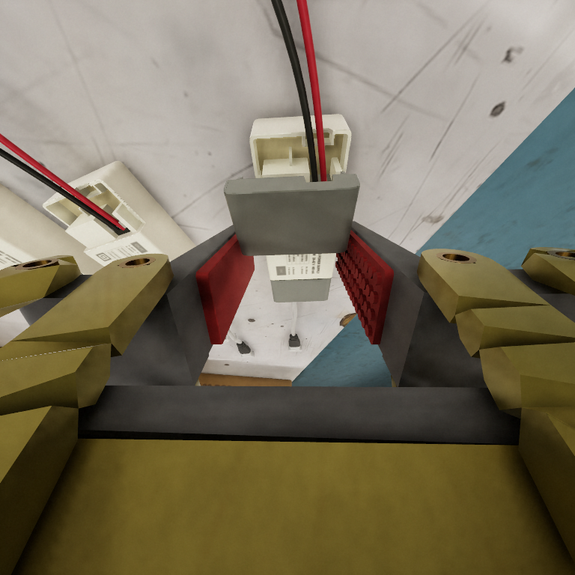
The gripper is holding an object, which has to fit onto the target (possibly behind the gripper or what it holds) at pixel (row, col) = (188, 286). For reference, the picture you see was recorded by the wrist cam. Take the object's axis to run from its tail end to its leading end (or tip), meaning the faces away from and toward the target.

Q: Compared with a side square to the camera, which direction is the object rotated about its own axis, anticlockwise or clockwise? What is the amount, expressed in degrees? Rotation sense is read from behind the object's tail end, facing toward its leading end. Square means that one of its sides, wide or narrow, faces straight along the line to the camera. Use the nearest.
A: Anticlockwise, 2 degrees
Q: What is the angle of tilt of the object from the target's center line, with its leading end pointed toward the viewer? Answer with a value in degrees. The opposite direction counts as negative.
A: 0
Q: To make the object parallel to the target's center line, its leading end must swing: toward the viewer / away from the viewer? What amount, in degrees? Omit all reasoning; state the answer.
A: 0 degrees
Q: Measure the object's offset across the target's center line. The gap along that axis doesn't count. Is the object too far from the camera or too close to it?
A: Too close to the camera, by 3.1 mm.
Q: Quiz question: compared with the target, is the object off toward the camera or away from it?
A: Toward it
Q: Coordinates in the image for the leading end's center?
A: (292, 201)
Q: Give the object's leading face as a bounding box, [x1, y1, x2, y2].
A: [239, 169, 344, 227]
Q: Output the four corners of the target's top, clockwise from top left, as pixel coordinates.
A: (261, 174), (309, 171), (309, 200), (265, 203)
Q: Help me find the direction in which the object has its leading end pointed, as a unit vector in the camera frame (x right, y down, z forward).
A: [0.01, -0.79, 0.62]
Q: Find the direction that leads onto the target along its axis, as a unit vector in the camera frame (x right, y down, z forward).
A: [-0.01, -0.79, 0.61]
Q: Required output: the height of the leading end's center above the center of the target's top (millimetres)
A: 15.9 mm
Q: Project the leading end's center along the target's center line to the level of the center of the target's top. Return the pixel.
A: (291, 181)
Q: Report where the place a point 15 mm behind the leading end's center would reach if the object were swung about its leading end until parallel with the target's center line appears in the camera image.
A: (293, 226)
